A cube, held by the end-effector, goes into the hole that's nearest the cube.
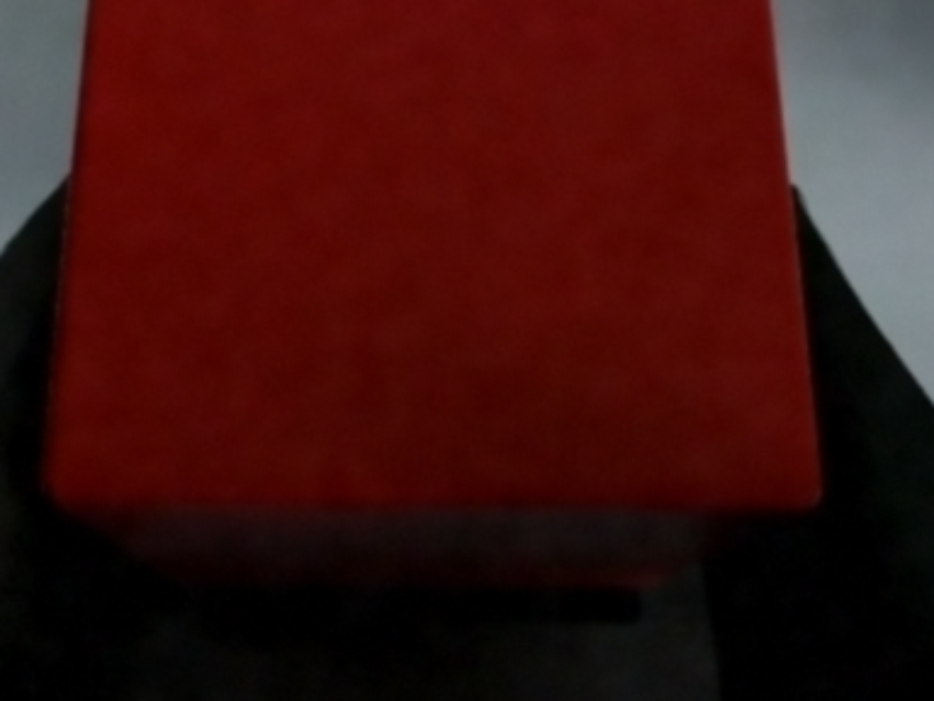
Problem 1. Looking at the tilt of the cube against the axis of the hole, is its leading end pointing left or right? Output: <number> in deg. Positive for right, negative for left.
+1
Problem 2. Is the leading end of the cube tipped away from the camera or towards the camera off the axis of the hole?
away
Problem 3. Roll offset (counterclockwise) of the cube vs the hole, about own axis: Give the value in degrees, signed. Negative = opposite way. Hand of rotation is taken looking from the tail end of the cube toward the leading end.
+1
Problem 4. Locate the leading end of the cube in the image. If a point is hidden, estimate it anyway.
(415, 357)
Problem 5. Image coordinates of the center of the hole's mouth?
(408, 392)
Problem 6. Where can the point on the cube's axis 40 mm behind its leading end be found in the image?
(425, 197)
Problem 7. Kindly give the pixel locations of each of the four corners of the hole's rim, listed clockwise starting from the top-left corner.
(203, 189), (618, 204), (641, 624), (160, 612)
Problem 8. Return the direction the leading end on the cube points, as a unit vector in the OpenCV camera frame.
[-0.03, 0.30, 0.95]
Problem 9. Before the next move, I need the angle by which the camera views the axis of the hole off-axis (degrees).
21°
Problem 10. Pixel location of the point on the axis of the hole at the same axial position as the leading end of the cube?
(410, 363)
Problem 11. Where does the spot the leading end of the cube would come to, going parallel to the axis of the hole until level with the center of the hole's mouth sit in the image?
(413, 386)
